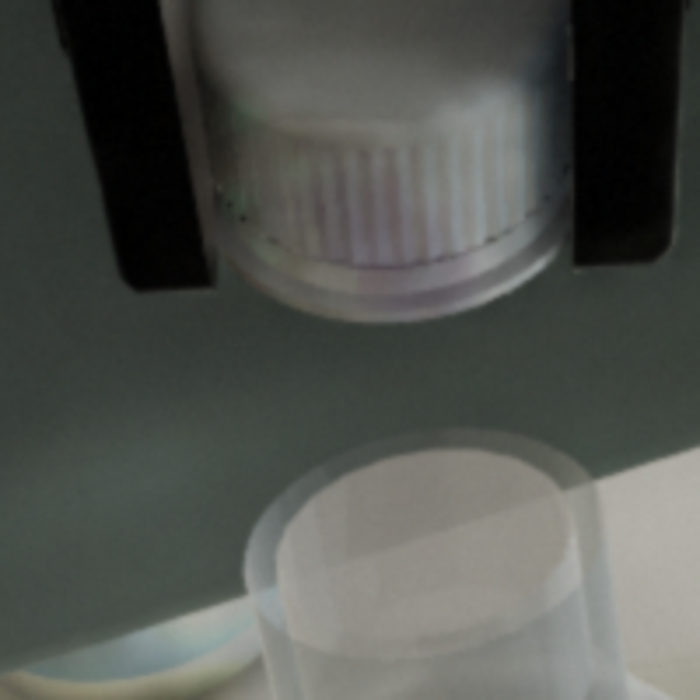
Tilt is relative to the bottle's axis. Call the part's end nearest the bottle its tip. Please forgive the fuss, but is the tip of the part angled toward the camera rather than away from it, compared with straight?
No

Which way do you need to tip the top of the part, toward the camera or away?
away

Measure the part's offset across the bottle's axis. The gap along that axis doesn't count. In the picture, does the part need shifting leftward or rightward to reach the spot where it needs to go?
It needs shifting leftward.

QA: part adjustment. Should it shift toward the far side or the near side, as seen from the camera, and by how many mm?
Near side, 7.2 mm

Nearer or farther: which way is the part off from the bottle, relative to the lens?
Farther

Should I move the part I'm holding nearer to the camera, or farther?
I should move it nearer.

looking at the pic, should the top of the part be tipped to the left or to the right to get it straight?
left

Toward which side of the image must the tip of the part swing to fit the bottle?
Right
